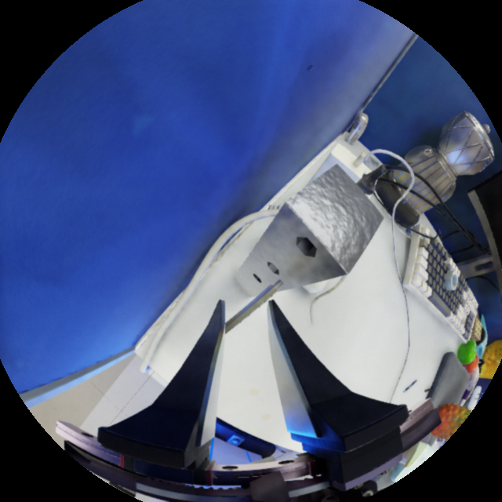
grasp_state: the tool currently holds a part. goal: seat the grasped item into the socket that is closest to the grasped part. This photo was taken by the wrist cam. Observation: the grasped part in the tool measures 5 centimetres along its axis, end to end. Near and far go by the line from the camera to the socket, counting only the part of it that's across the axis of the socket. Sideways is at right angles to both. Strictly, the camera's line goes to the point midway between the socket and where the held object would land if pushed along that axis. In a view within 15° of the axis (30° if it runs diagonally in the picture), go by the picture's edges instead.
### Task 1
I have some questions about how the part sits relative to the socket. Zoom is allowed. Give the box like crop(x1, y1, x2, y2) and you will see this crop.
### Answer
crop(230, 240, 330, 340)
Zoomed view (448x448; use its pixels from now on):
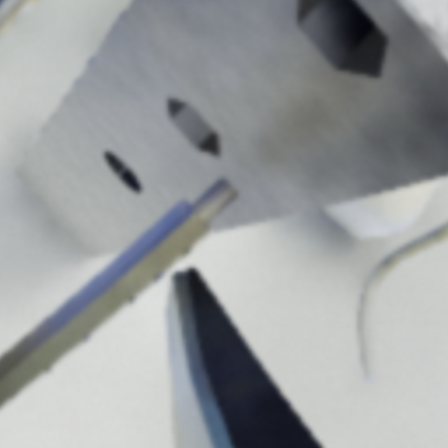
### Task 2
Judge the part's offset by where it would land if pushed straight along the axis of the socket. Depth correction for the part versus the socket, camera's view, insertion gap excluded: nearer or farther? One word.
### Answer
farther
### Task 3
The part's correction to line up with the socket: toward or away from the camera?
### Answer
Away
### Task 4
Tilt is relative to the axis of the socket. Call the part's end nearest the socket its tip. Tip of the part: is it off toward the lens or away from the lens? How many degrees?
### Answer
Toward the lens, 18.0°
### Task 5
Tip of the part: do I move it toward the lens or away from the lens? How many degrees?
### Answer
Away from the lens, 18.0°
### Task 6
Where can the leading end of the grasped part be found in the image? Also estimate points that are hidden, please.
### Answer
(231, 185)
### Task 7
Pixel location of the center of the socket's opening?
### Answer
(193, 127)
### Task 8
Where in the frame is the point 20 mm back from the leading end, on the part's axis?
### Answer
(101, 299)
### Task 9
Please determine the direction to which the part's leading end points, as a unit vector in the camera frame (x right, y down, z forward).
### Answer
[0.74, -0.67, 0.01]
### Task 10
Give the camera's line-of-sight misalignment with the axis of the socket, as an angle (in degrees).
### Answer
69.7 degrees
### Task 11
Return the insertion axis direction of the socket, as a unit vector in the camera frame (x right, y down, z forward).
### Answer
[0.72, -0.61, 0.32]
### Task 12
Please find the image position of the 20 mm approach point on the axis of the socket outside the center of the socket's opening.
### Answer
(70, 241)
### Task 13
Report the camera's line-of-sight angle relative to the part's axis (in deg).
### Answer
88.5 degrees
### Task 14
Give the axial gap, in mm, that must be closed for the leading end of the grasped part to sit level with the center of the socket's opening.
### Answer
2.2 mm
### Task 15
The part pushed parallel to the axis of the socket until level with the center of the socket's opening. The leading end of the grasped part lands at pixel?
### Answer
(244, 172)
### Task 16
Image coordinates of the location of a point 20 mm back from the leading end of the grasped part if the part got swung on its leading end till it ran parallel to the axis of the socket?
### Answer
(106, 306)
